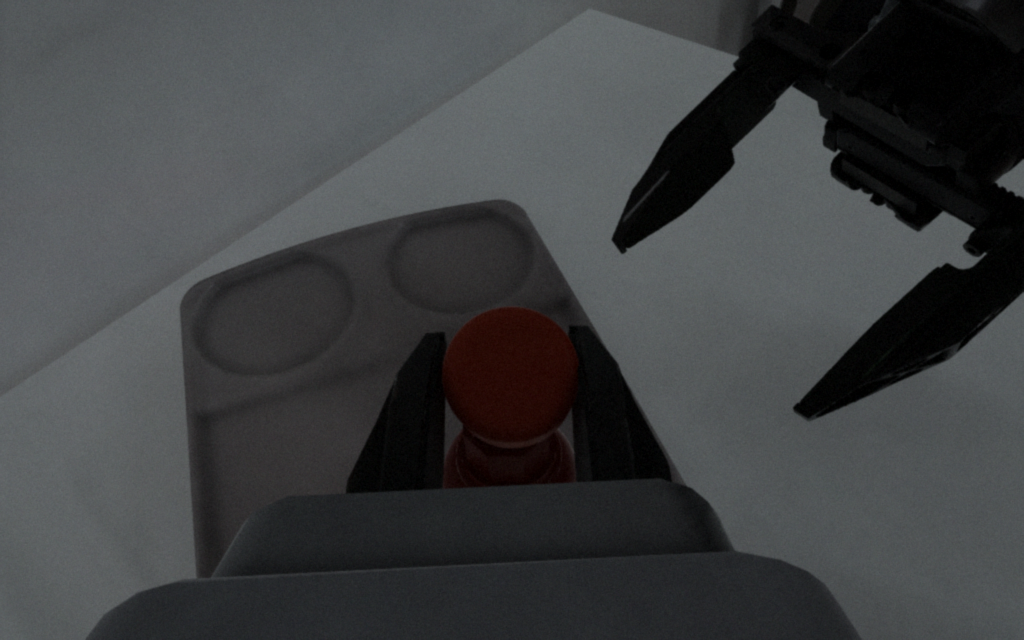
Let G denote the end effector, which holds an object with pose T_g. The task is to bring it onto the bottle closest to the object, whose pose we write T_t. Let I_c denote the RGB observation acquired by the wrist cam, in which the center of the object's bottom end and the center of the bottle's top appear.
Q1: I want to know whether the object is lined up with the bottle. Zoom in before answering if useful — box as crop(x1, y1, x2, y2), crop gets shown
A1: crop(350, 250, 620, 520)
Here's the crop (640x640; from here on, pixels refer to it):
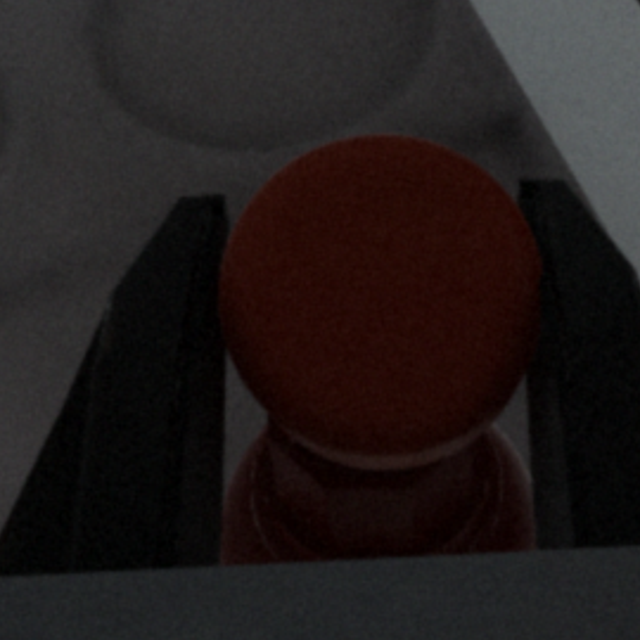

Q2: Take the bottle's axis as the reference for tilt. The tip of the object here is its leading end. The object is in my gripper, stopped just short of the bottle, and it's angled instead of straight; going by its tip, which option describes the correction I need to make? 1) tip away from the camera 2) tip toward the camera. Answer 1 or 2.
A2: 2

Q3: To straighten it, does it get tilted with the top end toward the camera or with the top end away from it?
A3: Top away

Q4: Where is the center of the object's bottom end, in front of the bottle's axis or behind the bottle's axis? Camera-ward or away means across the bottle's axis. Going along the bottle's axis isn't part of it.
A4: In front

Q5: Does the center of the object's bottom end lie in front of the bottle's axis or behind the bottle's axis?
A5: In front
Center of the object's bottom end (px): (384, 321)
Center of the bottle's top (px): (370, 395)
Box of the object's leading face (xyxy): [238, 180, 531, 470]
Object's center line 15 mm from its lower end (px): (381, 295)
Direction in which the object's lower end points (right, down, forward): [0.02, 0.26, 0.96]
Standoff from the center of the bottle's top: 19.7 mm
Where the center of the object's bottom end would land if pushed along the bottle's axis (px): (390, 417)
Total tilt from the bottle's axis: 23.9°
